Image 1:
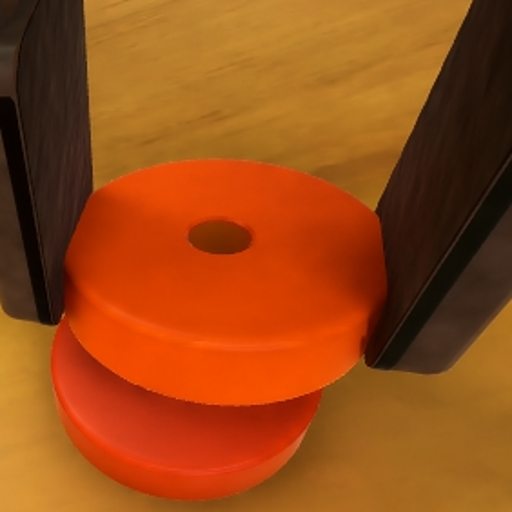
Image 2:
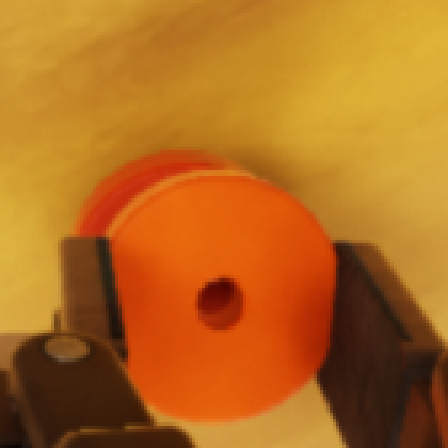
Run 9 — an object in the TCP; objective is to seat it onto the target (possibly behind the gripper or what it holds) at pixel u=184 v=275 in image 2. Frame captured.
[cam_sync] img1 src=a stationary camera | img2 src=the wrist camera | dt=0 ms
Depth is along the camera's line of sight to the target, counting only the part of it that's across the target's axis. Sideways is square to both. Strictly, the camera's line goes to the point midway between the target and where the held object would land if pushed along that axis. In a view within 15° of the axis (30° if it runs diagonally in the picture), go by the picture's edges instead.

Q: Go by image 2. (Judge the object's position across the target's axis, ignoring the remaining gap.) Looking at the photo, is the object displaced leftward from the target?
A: No
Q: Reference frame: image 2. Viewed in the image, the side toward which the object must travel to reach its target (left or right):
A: Left
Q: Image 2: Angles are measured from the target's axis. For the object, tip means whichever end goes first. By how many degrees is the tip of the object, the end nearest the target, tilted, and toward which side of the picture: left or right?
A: 5° to the left
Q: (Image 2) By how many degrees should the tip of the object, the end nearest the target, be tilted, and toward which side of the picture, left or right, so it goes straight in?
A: 5° to the right
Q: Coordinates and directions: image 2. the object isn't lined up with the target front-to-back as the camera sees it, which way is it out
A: forward, toward the camera
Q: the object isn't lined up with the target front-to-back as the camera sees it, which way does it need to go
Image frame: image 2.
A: back, away from the camera
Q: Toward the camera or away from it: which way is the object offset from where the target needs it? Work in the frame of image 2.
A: Toward
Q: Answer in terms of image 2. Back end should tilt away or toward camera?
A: away
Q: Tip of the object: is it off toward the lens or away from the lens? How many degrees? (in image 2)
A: Away from the lens, 10°
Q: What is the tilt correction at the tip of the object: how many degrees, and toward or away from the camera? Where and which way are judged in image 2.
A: 10° toward the camera
